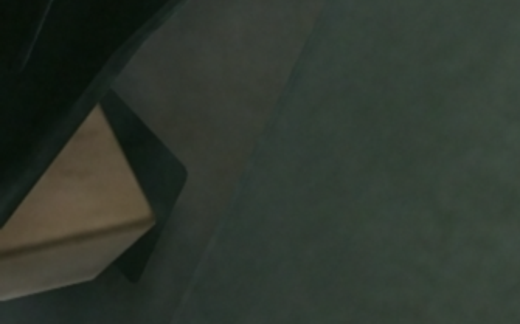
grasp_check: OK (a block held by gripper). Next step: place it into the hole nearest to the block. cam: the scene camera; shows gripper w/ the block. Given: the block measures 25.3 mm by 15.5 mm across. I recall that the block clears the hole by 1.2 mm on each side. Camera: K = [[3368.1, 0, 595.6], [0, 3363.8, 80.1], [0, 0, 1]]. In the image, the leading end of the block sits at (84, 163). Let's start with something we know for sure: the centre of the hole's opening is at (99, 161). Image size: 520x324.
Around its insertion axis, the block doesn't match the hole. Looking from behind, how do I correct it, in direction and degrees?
Counter-clockwise by 23°
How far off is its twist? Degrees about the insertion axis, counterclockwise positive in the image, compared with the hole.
-23
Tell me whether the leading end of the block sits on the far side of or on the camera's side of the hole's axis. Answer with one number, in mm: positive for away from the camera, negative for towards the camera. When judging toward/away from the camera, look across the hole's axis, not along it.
0
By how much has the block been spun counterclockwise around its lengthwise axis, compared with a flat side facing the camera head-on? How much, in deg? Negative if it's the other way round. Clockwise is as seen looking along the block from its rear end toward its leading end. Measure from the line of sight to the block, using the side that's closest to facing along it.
22
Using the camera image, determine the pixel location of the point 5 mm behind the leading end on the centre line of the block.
(53, 169)
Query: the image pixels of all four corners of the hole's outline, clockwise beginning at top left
(63, 37), (190, 172), (135, 287), (12, 151)
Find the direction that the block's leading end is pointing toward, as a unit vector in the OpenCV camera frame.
[0.64, -0.14, 0.76]
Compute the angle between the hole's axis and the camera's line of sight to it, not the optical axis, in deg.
49°
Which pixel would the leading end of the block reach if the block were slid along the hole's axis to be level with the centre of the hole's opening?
(97, 162)
